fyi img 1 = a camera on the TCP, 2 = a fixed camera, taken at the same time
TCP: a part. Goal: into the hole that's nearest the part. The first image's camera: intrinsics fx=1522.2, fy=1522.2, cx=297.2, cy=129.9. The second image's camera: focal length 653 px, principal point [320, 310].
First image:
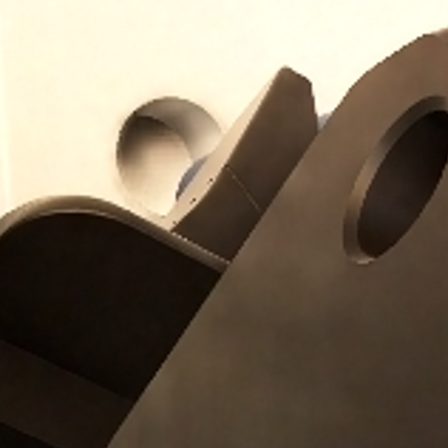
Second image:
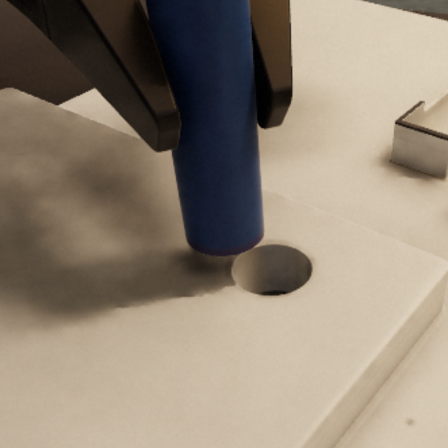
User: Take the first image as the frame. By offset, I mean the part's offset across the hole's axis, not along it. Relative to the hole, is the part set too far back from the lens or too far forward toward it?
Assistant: Too far back from the lens, 1.5 mm.
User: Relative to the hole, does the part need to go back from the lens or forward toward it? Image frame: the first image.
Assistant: Forward toward the lens, 1.5 mm.
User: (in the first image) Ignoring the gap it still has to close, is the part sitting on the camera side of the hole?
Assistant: No
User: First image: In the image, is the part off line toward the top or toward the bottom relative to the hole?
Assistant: Toward the bottom
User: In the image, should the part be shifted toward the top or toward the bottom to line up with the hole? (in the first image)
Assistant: Toward the top
